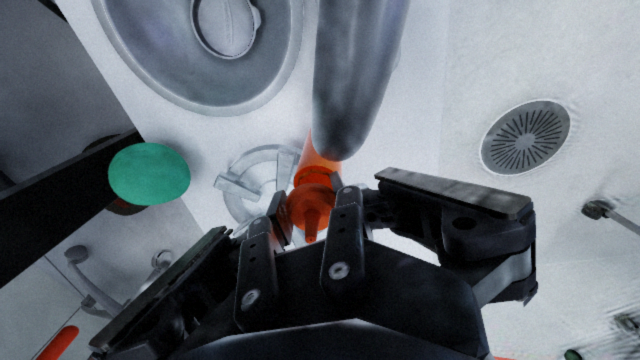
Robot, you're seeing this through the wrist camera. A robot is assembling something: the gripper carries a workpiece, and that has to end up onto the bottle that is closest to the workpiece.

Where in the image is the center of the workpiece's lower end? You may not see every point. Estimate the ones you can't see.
[312, 204]
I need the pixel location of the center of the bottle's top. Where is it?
[316, 188]
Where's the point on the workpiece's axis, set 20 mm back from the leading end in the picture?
[313, 225]
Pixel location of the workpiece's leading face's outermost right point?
[338, 205]
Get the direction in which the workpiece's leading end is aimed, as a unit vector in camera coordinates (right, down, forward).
[-0.04, -0.53, 0.85]
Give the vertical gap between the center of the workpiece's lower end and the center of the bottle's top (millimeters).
13.7
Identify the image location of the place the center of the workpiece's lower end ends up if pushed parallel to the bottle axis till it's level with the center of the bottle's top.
[313, 192]
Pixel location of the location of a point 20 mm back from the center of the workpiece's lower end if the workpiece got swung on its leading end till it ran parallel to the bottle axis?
[309, 225]
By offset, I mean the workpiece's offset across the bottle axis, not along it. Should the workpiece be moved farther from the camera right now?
No
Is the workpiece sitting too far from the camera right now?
Yes
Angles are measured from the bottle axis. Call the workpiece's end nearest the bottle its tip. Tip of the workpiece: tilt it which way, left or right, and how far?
5° to the right
